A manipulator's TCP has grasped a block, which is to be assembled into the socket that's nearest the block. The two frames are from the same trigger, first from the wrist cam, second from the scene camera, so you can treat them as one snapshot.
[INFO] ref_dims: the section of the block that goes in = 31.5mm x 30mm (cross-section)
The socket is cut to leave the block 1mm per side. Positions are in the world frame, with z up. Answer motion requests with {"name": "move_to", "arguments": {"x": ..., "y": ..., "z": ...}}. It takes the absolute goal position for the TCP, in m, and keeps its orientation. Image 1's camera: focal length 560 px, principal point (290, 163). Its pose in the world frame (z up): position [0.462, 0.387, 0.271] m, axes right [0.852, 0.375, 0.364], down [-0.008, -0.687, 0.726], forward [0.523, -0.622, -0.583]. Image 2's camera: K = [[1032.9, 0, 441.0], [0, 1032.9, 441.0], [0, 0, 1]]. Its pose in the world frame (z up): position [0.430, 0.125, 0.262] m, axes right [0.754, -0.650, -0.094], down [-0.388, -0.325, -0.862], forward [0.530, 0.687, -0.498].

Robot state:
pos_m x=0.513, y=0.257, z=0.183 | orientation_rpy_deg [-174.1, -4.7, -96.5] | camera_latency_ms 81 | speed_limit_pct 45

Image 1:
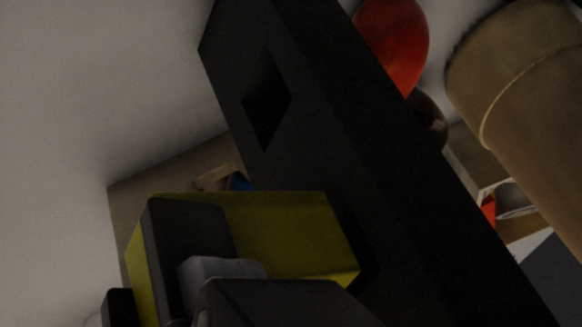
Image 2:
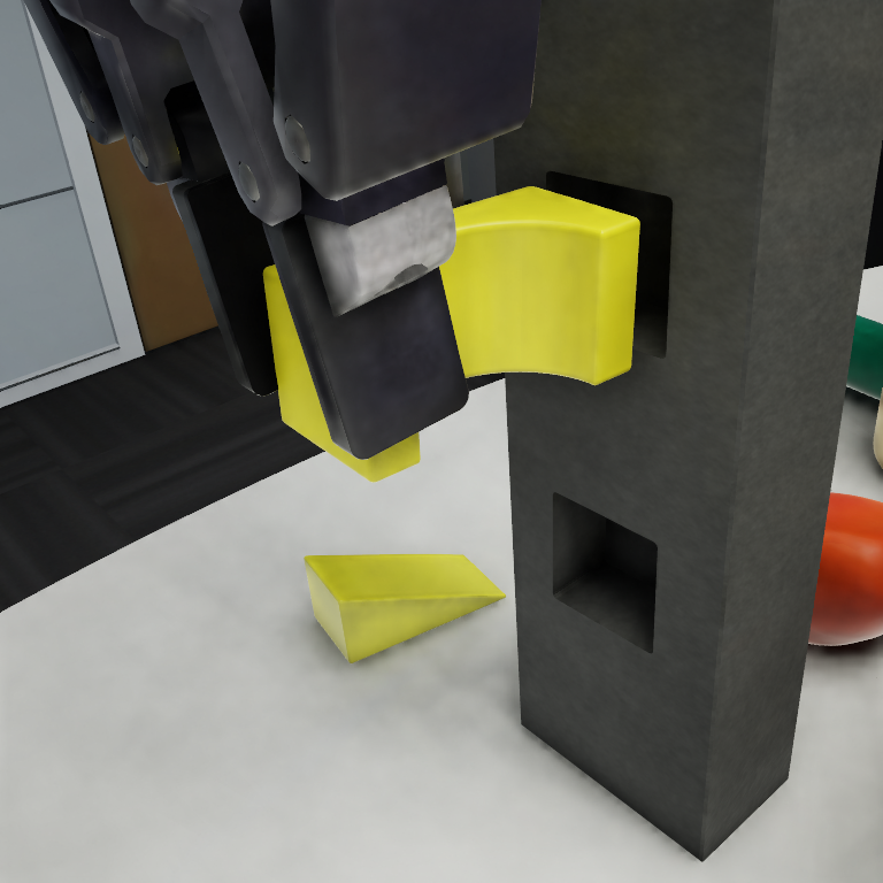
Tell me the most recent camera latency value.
81 ms
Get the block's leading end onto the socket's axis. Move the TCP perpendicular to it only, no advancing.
{"name": "move_to", "arguments": {"x": 0.513, "y": 0.257, "z": 0.183}}
